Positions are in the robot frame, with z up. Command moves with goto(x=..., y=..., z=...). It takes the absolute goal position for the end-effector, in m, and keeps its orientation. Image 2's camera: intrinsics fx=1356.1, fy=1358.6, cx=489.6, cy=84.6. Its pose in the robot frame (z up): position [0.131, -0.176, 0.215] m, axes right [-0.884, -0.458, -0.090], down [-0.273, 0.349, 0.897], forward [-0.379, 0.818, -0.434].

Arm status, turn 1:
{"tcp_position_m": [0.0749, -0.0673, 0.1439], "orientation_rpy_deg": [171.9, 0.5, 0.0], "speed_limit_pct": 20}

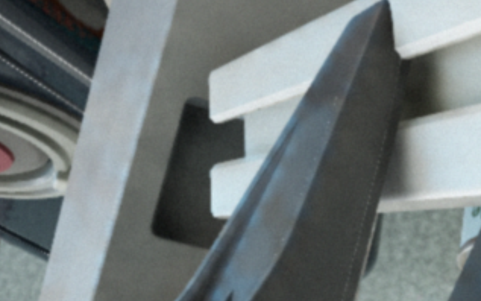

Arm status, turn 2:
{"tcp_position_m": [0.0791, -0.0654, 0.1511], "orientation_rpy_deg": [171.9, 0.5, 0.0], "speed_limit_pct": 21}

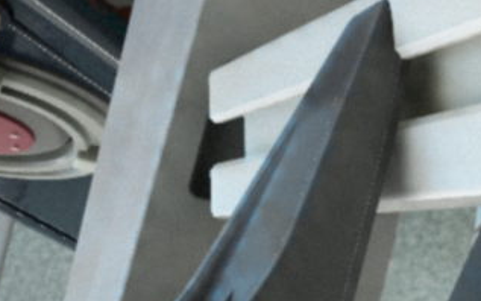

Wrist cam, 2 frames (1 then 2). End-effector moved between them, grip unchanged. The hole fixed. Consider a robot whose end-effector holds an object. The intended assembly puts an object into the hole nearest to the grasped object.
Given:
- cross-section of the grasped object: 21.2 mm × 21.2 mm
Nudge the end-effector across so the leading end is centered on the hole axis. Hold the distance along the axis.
goto(x=0.0743, y=-0.0661, z=0.1486)

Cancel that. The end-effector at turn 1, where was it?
[0.0749, -0.0673, 0.1439]
